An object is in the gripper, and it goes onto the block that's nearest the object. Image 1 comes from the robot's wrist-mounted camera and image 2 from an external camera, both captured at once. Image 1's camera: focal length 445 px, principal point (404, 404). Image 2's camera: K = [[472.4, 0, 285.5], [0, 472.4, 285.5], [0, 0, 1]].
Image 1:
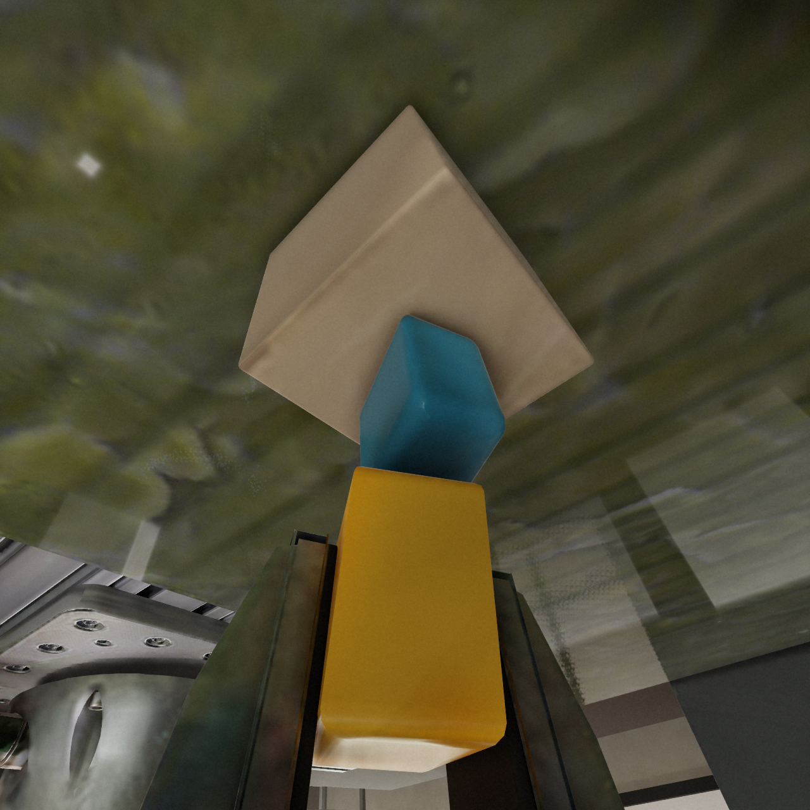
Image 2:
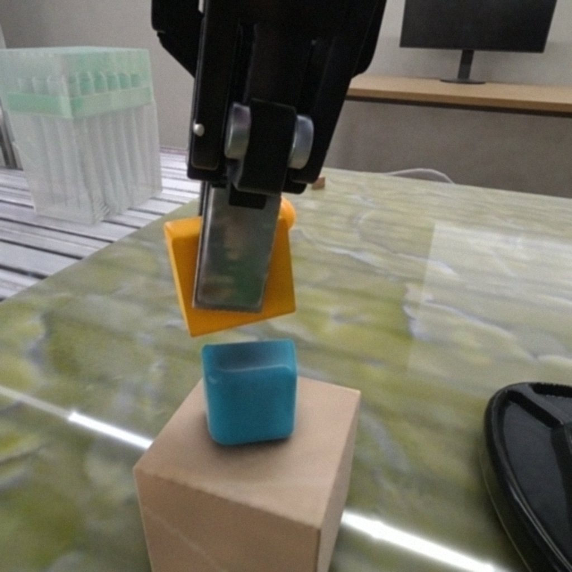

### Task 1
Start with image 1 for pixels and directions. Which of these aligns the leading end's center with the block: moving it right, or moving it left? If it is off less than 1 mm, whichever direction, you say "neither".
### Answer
right
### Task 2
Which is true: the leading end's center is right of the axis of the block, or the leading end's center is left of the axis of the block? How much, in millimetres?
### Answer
left, 8.4 mm
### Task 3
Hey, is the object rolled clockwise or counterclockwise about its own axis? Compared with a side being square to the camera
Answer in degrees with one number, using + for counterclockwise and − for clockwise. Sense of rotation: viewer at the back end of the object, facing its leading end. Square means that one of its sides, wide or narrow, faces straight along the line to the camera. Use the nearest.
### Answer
-8
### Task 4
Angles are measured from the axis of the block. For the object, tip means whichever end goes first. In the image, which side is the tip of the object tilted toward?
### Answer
Right
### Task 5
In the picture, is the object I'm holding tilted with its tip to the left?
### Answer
No
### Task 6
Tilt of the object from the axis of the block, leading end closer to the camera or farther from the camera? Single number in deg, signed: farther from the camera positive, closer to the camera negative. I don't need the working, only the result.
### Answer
-3
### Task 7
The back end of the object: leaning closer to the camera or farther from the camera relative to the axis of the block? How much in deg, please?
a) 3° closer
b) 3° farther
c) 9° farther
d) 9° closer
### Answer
b
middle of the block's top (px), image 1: (436, 469)
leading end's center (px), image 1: (397, 524)
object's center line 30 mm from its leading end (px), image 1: (384, 743)
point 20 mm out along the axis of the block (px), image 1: (456, 568)
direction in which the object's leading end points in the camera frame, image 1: [0.04, -0.72, 0.69]
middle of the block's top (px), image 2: (250, 355)
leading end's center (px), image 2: (237, 314)
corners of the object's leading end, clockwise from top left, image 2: (182, 313), (277, 291), (296, 314), (190, 340)
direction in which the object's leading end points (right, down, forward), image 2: [0.10, 0.91, 0.40]
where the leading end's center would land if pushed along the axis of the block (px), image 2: (238, 342)
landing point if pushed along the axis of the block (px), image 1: (392, 473)
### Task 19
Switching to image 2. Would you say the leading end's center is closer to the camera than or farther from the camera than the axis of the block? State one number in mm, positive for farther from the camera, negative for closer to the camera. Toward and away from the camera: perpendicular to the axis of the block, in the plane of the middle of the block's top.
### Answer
7.6
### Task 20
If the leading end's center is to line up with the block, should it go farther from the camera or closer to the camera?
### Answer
closer
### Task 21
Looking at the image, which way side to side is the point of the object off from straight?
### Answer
Right
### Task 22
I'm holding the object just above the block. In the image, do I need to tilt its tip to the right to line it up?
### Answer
No
